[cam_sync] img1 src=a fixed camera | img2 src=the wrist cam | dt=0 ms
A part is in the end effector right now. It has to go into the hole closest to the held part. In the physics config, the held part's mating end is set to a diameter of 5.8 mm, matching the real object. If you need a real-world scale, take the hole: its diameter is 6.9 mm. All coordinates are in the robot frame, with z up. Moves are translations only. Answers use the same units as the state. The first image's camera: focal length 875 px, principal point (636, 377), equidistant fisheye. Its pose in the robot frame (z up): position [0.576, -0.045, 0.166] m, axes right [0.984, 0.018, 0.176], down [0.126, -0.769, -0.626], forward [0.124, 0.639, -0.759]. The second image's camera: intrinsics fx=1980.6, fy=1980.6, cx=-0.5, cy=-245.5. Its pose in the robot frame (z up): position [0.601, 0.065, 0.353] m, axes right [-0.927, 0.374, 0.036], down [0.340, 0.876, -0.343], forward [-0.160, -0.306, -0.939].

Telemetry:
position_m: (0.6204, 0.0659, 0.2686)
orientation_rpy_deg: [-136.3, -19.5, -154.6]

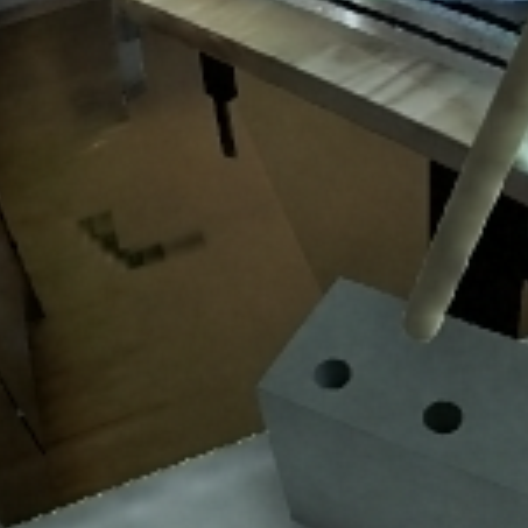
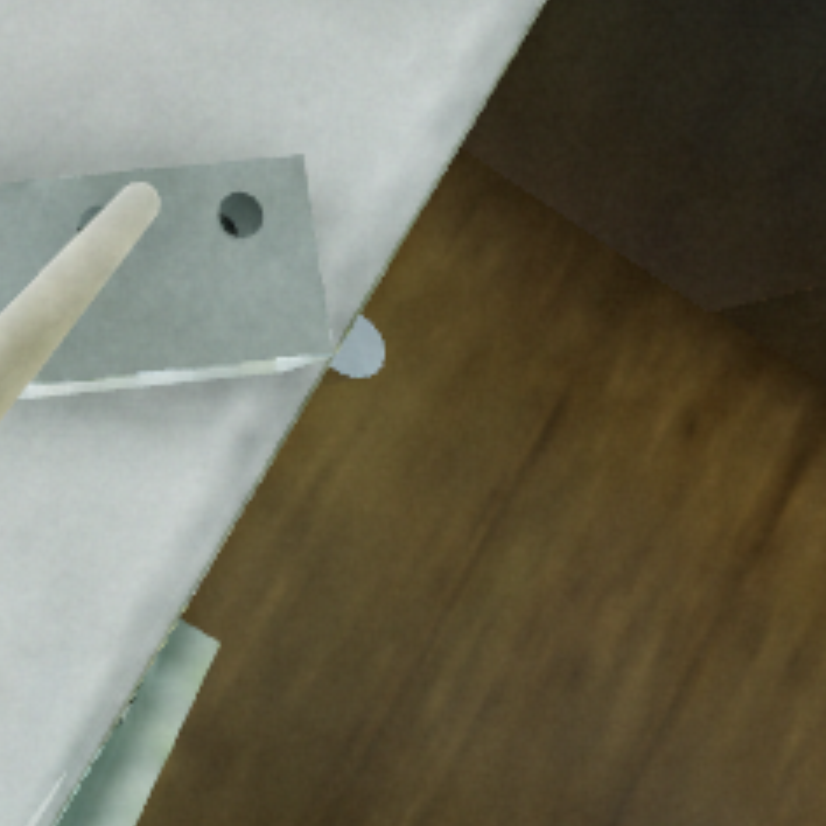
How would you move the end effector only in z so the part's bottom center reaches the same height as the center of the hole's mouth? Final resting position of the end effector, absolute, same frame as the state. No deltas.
(0.6204, 0.0659, 0.2483)
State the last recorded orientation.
[-136.3, -19.5, -154.6]
